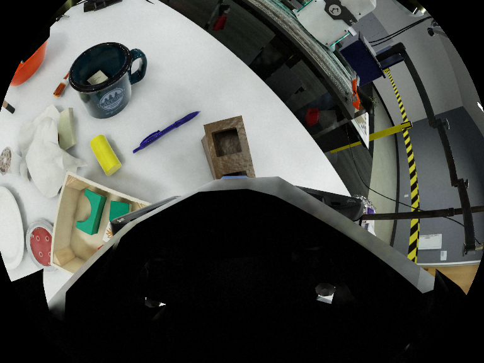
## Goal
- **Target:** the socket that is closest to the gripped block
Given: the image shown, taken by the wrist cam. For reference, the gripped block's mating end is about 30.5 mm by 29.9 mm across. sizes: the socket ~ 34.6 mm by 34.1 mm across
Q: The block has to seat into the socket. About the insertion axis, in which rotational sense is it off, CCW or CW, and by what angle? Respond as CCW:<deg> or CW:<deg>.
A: CW:10
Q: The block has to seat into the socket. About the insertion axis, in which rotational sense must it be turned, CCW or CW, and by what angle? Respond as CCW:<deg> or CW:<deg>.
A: CCW:10
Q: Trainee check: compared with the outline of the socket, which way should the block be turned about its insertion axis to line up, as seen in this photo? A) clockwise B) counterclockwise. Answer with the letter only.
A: B
